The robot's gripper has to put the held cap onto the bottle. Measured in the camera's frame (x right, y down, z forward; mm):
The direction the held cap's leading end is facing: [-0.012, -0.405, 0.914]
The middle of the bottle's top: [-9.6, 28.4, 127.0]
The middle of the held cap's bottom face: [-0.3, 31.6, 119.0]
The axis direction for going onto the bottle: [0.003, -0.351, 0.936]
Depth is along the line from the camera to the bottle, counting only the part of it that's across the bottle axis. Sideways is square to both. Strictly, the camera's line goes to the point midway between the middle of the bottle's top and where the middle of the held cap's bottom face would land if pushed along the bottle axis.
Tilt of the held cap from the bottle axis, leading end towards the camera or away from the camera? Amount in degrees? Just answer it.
towards, 3 degrees
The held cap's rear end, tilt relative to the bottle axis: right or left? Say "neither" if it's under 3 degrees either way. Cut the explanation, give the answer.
neither
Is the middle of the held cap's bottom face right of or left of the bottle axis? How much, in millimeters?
right, 9 mm
